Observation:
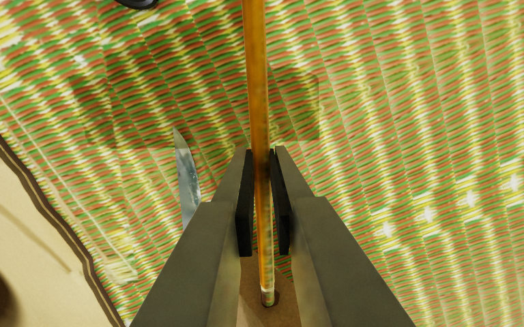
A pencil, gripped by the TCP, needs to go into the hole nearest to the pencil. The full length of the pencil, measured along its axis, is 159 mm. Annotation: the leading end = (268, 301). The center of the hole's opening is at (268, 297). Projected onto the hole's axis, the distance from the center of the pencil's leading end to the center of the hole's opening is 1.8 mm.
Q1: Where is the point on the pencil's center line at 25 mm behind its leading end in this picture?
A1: (266, 266)
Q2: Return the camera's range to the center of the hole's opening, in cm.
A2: 13.4 cm
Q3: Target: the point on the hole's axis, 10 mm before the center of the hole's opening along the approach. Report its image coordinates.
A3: (268, 282)
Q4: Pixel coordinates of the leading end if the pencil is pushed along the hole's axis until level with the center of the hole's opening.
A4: (268, 304)
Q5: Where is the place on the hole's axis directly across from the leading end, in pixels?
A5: (268, 294)
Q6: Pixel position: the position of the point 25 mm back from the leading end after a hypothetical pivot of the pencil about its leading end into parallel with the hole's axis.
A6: (266, 263)
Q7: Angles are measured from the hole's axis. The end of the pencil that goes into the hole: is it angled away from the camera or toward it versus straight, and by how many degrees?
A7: Away from the camera, 6°
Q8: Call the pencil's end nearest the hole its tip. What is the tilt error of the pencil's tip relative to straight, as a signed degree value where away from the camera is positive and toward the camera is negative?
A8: +6°
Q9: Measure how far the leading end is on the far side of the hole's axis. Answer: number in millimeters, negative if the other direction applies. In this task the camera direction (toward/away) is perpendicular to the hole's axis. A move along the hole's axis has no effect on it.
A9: -4
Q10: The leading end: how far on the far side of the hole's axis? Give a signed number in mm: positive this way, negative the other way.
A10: -4
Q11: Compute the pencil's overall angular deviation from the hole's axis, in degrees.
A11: 6
